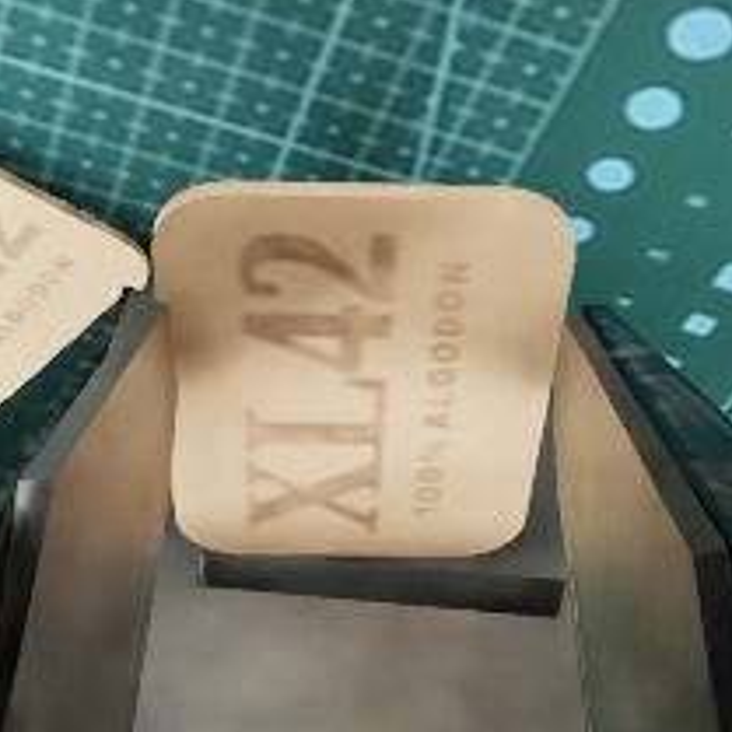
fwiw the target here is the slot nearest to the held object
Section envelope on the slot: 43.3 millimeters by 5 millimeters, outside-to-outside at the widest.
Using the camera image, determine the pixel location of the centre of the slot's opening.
(382, 583)
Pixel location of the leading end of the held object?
(349, 548)
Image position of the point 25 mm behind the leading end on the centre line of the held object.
(356, 418)
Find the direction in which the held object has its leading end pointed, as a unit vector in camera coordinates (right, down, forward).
[-0.06, 0.74, 0.67]
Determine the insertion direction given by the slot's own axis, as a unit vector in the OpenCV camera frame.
[-0.05, 0.72, 0.69]
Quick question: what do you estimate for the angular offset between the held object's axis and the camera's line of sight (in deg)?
32
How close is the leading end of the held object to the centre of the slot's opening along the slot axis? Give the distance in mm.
1.3 mm
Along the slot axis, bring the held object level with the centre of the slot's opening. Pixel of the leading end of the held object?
(349, 554)
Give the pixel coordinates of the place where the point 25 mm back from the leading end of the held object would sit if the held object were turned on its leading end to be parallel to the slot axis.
(354, 424)
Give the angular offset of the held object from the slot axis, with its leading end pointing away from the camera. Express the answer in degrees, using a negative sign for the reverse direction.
-2
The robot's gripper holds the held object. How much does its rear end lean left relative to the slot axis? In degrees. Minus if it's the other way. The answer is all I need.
0
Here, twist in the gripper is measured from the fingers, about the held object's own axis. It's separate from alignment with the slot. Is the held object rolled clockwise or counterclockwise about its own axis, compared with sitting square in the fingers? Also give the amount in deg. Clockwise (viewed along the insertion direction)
1° counterclockwise
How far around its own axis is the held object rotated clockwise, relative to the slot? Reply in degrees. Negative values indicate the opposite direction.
-5
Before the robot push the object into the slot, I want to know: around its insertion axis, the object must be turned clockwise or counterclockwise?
Clockwise
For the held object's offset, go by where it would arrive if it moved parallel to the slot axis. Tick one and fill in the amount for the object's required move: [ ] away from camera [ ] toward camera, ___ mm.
Toward camera, 3.5 mm
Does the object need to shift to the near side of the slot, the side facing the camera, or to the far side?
near
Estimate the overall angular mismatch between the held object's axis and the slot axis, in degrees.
2
